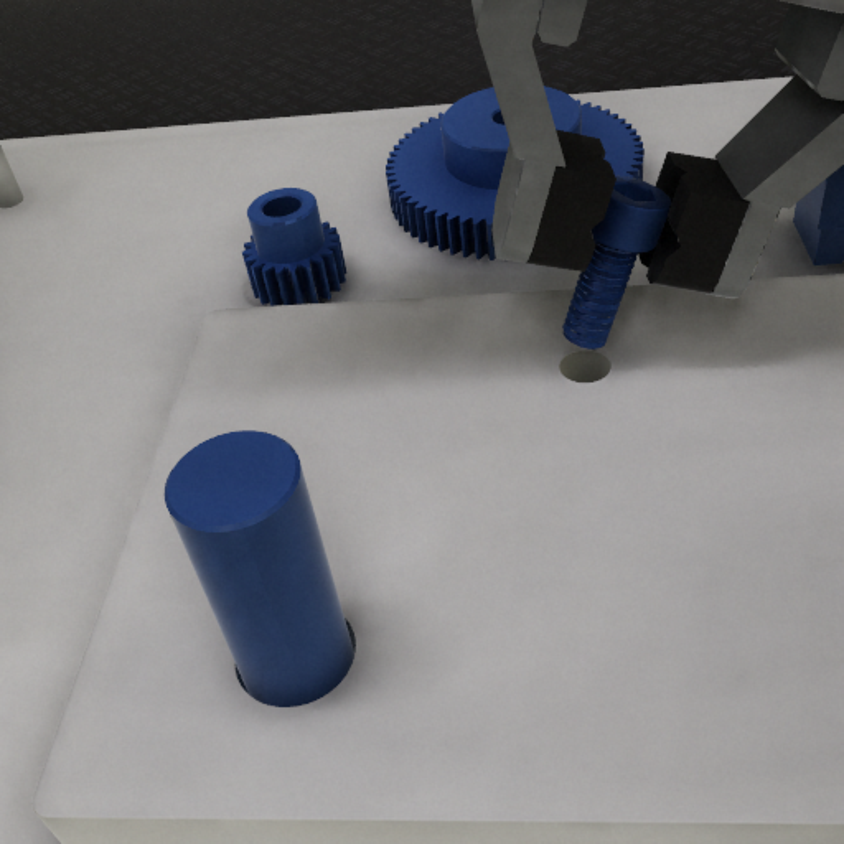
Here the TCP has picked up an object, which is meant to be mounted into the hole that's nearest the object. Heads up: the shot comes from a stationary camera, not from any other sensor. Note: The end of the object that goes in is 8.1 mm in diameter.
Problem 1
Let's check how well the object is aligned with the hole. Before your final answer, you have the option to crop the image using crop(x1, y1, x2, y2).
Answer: crop(420, 120, 720, 420)
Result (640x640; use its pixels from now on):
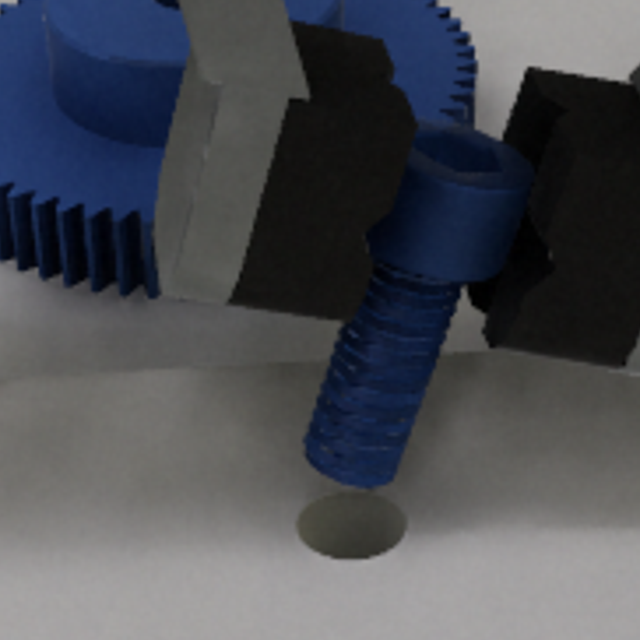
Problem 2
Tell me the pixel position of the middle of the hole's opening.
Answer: [351, 523]
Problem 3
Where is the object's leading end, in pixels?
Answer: [348, 460]
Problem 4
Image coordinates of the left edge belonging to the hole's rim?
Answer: [297, 523]
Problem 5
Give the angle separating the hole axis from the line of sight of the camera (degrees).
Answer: 49°
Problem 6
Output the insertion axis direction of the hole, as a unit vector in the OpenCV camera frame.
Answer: [0.11, 0.72, 0.68]
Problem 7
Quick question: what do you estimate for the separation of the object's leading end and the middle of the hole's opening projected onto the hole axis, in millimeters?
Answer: 5 mm
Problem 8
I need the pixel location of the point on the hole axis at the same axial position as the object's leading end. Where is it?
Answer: [351, 480]
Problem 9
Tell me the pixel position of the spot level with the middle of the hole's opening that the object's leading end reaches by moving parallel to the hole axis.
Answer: [348, 503]
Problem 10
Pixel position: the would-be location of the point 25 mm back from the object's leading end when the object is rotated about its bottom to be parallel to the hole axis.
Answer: [348, 199]
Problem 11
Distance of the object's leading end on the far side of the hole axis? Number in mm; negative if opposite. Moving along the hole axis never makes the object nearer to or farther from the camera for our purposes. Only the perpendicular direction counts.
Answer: 3
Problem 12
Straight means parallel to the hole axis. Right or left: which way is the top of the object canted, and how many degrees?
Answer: Right, 17 degrees
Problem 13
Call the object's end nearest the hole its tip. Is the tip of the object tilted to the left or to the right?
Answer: The tip is tilted to the left.
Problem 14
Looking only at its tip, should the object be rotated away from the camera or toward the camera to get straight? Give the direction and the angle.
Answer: Away from the camera, 9°
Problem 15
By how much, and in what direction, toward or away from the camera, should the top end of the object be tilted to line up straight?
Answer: 9° toward the camera
